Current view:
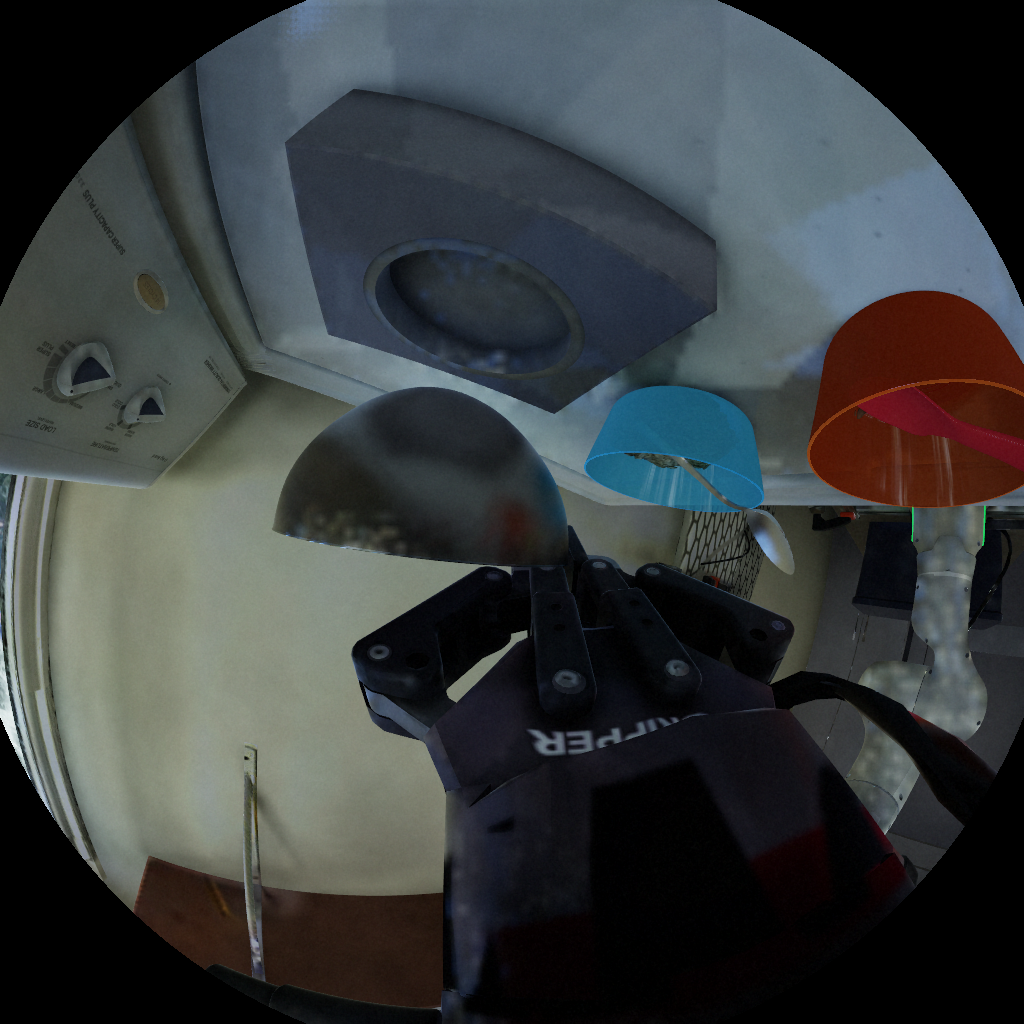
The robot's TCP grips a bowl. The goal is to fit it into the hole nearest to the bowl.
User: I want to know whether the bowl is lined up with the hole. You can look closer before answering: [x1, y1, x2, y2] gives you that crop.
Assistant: [250, 180, 670, 600]
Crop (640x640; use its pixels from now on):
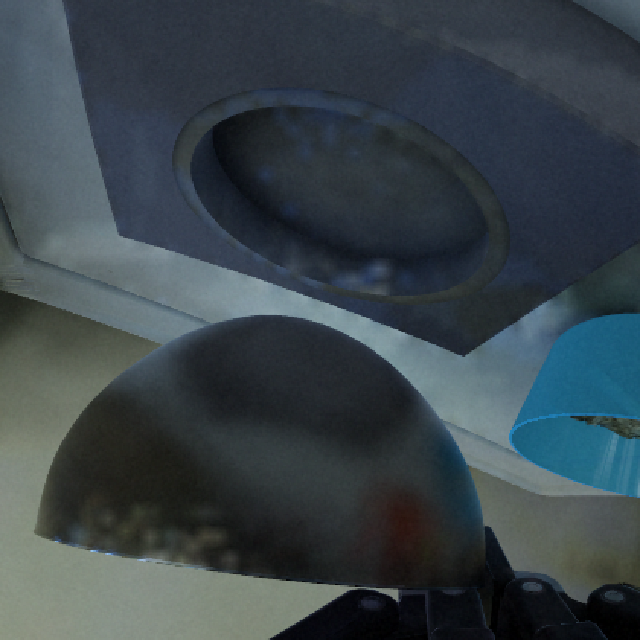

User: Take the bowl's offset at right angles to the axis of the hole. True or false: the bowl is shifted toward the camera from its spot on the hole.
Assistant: False

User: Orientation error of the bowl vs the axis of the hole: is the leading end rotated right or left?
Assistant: Left

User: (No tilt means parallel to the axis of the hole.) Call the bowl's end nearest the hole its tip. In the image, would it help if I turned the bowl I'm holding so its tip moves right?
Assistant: Yes

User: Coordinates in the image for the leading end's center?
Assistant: [292, 337]

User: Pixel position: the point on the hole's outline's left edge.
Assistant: [190, 169]

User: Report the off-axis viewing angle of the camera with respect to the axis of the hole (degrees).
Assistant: 57.7°

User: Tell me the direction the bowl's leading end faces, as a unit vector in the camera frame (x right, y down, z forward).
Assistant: [0.12, -0.99, 0.07]

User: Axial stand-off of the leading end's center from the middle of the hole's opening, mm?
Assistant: 25.9 mm

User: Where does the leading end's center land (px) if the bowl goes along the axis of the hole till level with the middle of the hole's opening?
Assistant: [320, 262]

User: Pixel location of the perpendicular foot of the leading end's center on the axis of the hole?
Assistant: [300, 300]
